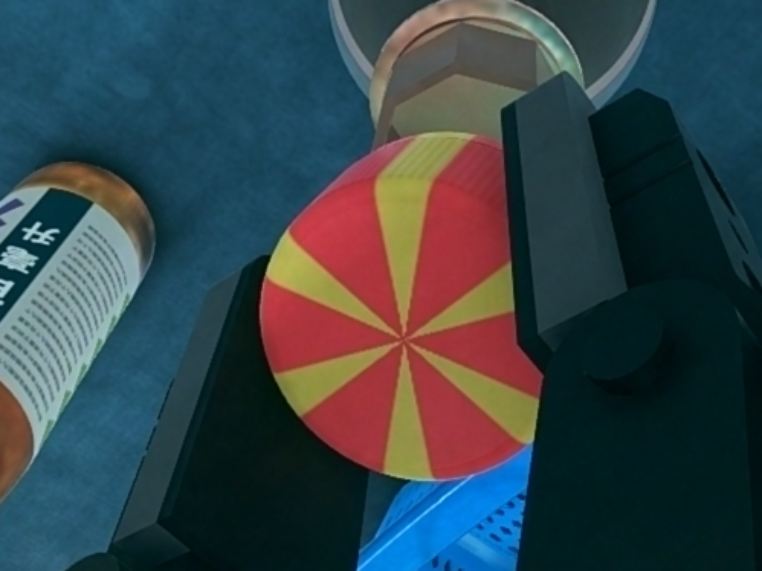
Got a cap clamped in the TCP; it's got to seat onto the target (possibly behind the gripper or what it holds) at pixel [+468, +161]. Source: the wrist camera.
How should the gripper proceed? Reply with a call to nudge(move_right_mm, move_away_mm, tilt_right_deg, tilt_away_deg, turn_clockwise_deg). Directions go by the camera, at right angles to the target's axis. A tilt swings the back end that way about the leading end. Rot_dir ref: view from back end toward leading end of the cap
nudge(0.3, -2.4, 11, 14, 0)
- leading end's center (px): (451, 279)
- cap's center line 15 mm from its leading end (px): (413, 328)
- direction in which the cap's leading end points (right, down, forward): [0.30, -0.27, 0.91]
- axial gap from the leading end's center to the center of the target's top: 23 mm
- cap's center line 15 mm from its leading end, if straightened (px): (440, 367)
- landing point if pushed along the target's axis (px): (464, 178)
